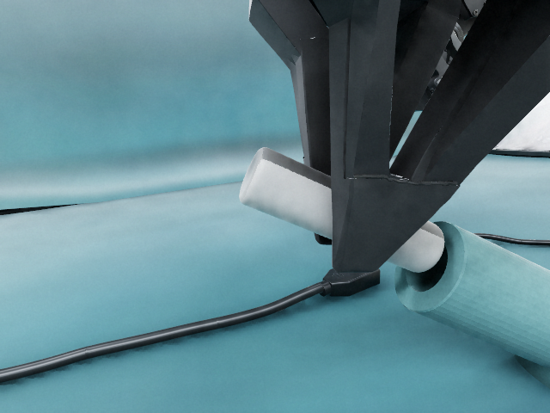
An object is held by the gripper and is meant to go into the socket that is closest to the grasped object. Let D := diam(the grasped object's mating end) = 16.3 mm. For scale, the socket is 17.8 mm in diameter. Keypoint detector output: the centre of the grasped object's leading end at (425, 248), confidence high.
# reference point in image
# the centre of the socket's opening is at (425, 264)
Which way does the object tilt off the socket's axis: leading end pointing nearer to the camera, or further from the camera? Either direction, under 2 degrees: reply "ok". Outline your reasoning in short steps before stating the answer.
If it were straight, the object would be seen about 55° from end-on
It's seen about 49° from end-on
Its rear end leans 55 - 49 = 6° nearer to the camera, so its leading end points further from the camera
So: further

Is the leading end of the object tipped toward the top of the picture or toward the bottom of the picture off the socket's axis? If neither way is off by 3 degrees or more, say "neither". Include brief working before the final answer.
Leading end at (425, 248)
50 mm back along its center line: (279, 186)
If it were straight, that would be at (277, 181)
The difference has a component of 4.4 px toward the bottom of the picture
At about 3.66 px/mm, that's 4.4 / 3.66 = 1.2 mm
Its rear end leans asin(1.2 / 50) = 1° that way, so its leading end points toward the top of the picture
So: neither

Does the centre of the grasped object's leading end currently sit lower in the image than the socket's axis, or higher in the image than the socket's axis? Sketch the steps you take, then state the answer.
Leading end at (425, 248), socket at (425, 264)
Gap along the axis ≈ 2.9 mm
Pushed straight in, it lands at (433, 252)
Its miss has a component of 14.3 px toward the top of the picture
Scale that way ≈ 3.24 px/mm
Offset = 14.3 / 3.24 = 4.4 mm
So: higher

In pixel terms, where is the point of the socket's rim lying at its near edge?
(443, 273)

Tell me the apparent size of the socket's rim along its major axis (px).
56 px

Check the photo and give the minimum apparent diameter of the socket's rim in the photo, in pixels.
38 px

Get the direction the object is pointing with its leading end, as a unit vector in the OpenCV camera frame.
[0.90, 0.37, 0.24]
